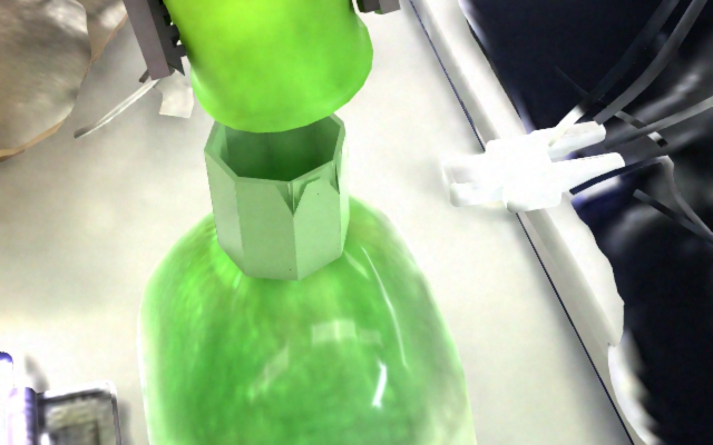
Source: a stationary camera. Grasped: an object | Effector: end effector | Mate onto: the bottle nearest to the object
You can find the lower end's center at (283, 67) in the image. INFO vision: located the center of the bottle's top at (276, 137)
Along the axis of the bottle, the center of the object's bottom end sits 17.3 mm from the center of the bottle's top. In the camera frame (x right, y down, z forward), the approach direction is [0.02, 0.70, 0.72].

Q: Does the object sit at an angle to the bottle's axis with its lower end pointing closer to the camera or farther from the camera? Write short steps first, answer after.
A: Lower end at (283, 67)
10 mm back along its center line: (272, 29)
If it were straight, that would be at (279, 26)
The difference has a component of 2.2 px closer to the camera
At about 3.03 px/mm, that's 2.2 / 3.03 = 0.7 mm
Its top leans asin(0.7 / 10) = 4° that way, so its lower end points farther from the camera
Answer: Farther
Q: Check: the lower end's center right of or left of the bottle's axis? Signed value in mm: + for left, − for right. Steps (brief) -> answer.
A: Lower end at (283, 67), bottle at (276, 137)
Gap along the axis ≈ 17.3 mm
Pushed straight on, it lands at (288, 132)
Its miss has a component of 12.8 px right
Scale that way ≈ 4.71 px/mm
Offset = 12.8 / 4.71 = 2.7 mm
Answer: -2.7
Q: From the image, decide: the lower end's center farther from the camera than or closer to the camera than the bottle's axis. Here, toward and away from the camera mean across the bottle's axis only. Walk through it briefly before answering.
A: Lower end at (283, 67), bottle at (276, 137)
Gap along the axis ≈ 17.3 mm
Pushed straight on, it lands at (288, 132)
Its miss has a component of 3.5 px farther from the camera
Scale that way ≈ 3.09 px/mm
Offset = 3.5 / 3.09 = 1.1 mm
Answer: Farther
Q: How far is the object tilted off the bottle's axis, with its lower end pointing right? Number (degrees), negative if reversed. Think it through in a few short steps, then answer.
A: Lower end at (283, 67)
10 mm back along its center line: (272, 29)
If it were straight, that would be at (279, 26)
The difference has a component of 7.2 px left
At about 5.15 px/mm, that's 7.2 / 5.15 = 1.4 mm
Its top leans asin(1.4 / 10) = 8° that way, so its lower end points right
Answer: 8
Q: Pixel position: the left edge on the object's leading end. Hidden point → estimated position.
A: (192, 84)
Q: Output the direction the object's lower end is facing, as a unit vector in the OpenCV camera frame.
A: [0.15, 0.62, 0.77]
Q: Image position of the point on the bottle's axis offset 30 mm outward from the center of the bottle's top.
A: (265, 19)
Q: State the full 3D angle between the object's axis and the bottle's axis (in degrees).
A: 9
